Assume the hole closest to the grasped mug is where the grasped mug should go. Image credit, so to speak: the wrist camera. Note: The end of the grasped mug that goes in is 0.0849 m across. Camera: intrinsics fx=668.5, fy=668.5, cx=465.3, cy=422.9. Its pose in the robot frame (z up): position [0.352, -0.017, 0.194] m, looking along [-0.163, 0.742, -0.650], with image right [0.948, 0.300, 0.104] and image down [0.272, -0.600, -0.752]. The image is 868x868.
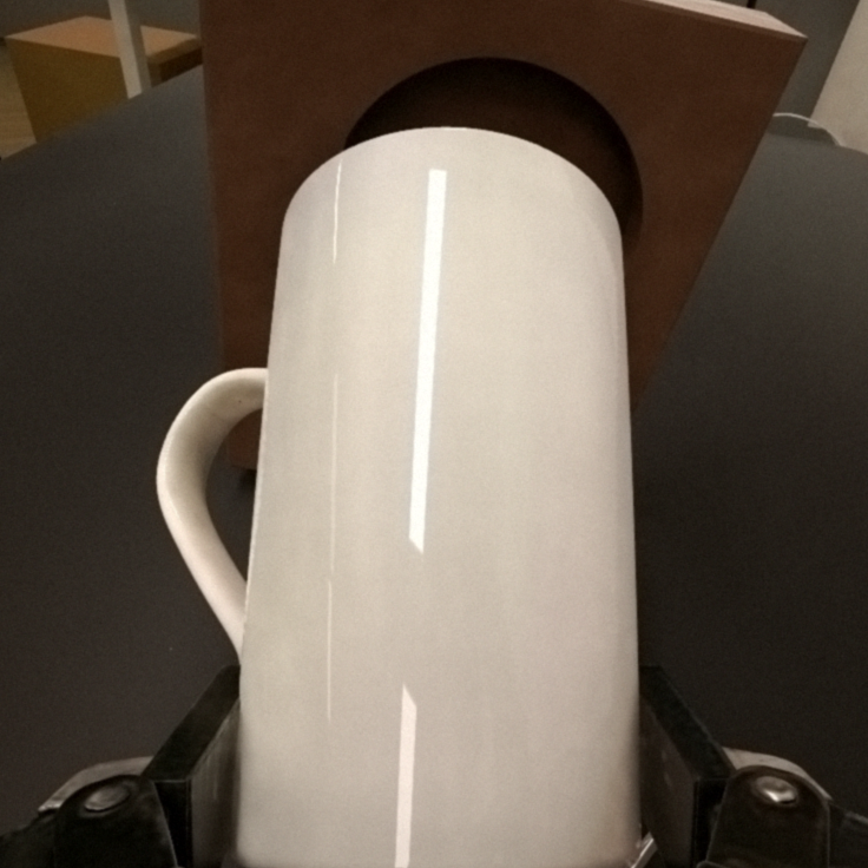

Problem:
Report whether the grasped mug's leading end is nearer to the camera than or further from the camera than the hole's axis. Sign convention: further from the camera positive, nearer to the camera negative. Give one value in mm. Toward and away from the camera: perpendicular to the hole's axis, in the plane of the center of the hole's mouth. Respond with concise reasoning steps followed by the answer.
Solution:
Leading end at (452, 263), hole at (484, 230)
Gap along the axis ≈ 18.0 mm
Pushed straight in, it lands at (454, 232)
Its miss has a component of 3.2 px further from the camera
Scale that way ≈ 3.41 px/mm
Offset = 3.2 / 3.41 = 0.9 mm
So: 0.9
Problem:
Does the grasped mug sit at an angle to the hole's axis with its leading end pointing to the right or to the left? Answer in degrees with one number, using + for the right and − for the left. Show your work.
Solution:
Leading end at (452, 263)
50 mm back along its center line: (447, 439)
If it were straight, that would be at (442, 380)
The difference has a component of 6.1 px to the right
At about 4.72 px/mm, that's 6.1 / 4.72 = 1.3 mm
Its rear end leans asin(1.3 / 50) = 1° that way, so its leading end points to the left
So: -1
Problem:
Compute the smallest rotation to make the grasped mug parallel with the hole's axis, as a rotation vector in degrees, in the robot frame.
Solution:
[-22, -6, -3]
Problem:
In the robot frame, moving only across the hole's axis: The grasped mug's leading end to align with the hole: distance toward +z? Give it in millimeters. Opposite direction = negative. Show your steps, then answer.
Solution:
Move to the right ≈ 8.2 mm, along [0.96, 0.28, 0.07]
Move further from the camera ≈ -1.0 mm, along [0.06, 0.02, -1.00]
z: 8.2 × 0.07 + -1.0 × -1.0 = 1.6 mm
So: 1.6
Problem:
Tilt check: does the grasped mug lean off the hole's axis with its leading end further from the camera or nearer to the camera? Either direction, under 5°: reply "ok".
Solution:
Nearer
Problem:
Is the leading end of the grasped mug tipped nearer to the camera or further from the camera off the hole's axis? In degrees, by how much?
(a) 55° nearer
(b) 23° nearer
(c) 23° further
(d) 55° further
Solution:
b
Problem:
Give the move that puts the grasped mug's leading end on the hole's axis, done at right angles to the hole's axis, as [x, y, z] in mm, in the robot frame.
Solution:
[7.8, 2.3, 1.5]
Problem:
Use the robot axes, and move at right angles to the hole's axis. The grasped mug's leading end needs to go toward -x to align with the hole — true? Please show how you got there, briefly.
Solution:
Move to the right ≈ 8.2 mm, along [0.96, 0.28, 0.07]
Move further from the camera ≈ -1.0 mm, along [0.06, 0.02, -1.00]
x: 8.2 × 0.96 + -1.0 × 0.06 = 7.8 mm
So: No
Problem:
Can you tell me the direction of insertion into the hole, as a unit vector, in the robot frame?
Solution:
[-0.28, 0.96, 0.00]
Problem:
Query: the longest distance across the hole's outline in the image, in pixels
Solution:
315
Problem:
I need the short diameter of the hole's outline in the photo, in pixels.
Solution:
299
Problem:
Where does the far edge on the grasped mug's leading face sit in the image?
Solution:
(449, 352)
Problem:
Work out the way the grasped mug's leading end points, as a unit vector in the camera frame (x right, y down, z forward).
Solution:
[0.01, -0.90, 0.45]
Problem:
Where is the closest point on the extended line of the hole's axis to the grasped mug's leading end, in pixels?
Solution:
(484, 261)
